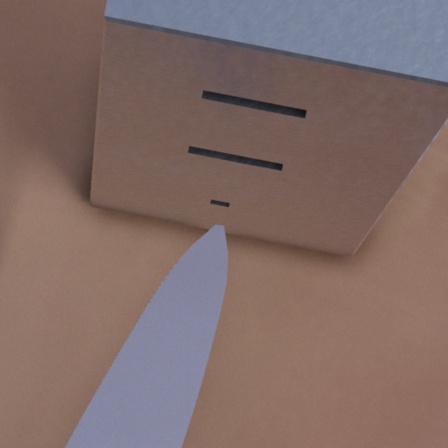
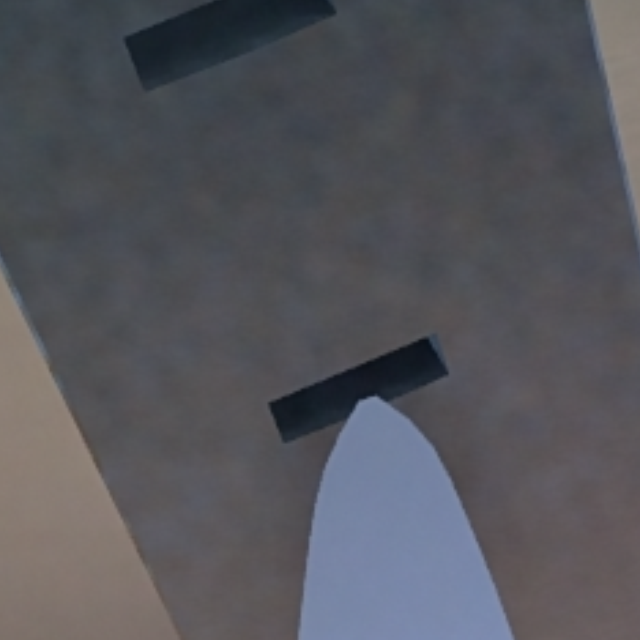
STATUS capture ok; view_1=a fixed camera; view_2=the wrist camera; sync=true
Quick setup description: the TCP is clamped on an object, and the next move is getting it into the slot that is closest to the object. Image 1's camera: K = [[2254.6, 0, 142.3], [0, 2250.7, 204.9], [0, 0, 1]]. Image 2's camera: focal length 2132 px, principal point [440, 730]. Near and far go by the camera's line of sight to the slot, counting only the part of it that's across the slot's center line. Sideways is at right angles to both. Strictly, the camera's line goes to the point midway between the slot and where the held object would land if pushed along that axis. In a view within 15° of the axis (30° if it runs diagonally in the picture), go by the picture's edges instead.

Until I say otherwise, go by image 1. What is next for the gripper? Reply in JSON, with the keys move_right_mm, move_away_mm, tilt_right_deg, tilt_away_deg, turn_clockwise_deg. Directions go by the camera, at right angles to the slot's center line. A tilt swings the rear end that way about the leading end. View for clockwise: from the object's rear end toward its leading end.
{"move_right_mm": 0.5, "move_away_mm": 10.0, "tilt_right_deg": 12, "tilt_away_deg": 3, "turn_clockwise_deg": -9}
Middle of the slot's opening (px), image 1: [235, 158]
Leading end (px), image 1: [220, 224]
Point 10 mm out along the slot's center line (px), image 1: [226, 208]
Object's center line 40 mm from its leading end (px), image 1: [138, 419]
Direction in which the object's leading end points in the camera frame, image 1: [0.39, -0.89, 0.25]
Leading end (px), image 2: [370, 400]
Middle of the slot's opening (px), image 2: [359, 389]
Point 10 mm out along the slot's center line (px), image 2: [388, 443]
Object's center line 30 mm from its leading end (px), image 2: [398, 605]
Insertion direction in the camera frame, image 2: [-0.31, -0.65, 0.69]
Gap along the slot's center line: 15.6 mm
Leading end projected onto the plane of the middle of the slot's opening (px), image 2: [324, 315]
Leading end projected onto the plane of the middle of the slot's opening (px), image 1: [235, 145]

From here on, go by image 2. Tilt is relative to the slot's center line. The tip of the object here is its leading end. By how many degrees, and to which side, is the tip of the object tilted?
12° to the right

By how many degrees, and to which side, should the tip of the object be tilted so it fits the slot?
12° to the left
